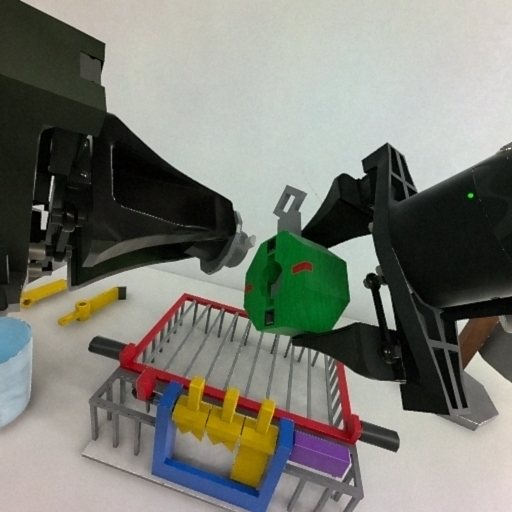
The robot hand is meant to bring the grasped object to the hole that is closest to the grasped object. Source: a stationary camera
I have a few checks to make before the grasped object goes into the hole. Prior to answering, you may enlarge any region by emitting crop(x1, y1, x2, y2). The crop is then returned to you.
crop(180, 190, 310, 320)
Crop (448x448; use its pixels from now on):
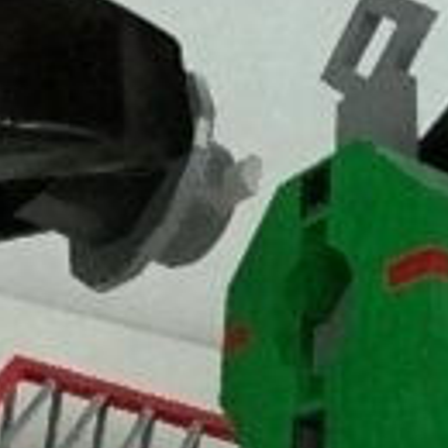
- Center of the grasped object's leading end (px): [204, 211]
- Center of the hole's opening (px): [312, 307]
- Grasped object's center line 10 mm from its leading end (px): [158, 188]
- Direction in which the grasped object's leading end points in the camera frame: [0.77, 0.38, 0.52]
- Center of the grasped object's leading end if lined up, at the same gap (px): [181, 269]
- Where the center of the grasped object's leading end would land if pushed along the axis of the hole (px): [334, 254]
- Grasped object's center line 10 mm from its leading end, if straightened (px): [155, 195]
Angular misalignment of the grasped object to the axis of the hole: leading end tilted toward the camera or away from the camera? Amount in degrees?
Away, 1°
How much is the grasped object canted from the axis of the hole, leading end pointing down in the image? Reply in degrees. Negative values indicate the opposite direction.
7
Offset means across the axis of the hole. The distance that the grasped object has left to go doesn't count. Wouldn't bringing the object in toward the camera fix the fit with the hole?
No
